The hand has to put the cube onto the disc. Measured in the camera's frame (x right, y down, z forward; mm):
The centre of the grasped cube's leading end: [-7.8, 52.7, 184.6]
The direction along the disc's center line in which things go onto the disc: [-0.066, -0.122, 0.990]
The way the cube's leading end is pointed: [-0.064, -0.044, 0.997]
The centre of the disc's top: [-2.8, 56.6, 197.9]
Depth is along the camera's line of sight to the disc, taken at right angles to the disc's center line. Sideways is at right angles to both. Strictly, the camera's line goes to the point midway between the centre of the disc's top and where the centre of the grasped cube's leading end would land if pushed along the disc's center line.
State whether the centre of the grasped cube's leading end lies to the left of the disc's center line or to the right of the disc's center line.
left
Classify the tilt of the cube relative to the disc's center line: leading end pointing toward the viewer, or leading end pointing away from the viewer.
away
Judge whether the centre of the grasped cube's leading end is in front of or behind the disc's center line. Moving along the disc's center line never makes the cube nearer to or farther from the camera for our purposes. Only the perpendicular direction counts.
in front
